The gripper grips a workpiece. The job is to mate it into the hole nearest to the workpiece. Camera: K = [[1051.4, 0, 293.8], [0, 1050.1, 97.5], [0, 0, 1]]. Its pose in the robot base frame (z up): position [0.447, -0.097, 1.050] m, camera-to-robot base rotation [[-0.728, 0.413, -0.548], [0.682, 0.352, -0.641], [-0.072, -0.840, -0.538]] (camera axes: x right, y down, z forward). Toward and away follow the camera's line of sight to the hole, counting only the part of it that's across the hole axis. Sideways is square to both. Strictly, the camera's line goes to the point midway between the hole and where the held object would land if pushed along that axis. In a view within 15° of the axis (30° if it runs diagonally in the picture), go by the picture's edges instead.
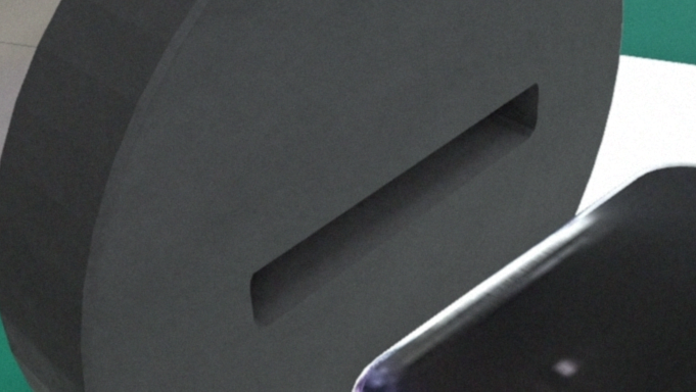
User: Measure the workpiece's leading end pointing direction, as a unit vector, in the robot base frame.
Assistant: [-0.06, -0.99, -0.13]
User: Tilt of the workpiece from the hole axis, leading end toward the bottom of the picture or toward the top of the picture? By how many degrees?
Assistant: Down, 2°
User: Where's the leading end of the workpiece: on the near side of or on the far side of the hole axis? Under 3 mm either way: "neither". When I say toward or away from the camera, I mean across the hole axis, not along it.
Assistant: Near side
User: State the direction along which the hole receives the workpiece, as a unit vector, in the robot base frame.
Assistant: [0.00, -1.00, 0.00]
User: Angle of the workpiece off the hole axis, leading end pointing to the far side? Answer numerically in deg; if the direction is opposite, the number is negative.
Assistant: 8
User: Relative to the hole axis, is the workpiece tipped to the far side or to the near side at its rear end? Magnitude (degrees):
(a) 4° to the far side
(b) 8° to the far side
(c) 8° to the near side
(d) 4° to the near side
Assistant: c
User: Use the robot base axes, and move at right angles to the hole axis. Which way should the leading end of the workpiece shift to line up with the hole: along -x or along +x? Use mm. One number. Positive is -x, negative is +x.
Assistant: 15.9
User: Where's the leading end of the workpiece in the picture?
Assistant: [514, 284]
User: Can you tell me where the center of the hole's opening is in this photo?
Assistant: [410, 195]
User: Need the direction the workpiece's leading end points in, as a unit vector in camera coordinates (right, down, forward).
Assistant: [-0.62, -0.27, 0.74]
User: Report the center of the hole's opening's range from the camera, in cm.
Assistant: 20.0 cm
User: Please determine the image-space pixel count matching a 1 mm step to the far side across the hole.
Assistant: 2.8
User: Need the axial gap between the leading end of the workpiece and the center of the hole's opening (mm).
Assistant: 35.4 mm
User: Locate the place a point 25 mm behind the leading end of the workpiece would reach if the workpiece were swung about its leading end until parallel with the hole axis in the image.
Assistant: [662, 369]
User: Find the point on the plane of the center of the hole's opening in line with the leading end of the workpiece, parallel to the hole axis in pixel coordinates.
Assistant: [349, 190]
